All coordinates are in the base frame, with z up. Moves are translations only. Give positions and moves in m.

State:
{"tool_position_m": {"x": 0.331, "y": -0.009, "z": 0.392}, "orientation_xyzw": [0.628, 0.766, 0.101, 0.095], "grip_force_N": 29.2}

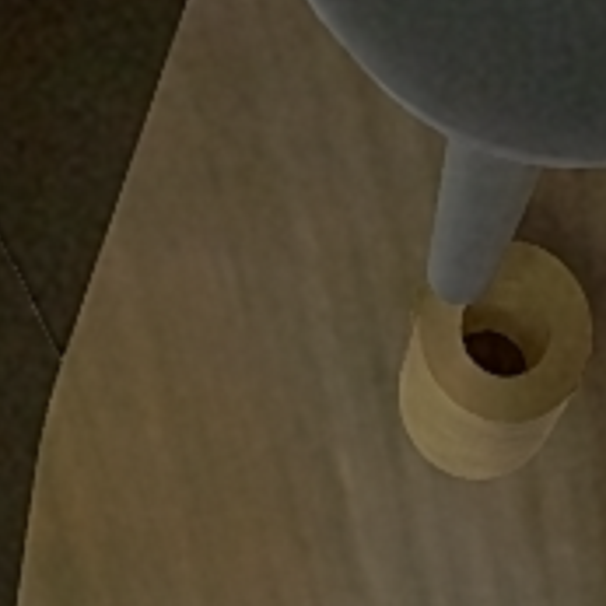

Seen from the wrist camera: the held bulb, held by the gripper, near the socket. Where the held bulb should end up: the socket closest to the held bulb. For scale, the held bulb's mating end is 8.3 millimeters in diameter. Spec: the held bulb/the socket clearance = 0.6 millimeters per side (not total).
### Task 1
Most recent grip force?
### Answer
29.2 N

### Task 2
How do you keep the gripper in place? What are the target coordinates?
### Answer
{"x": 0.331, "y": -0.009, "z": 0.392}
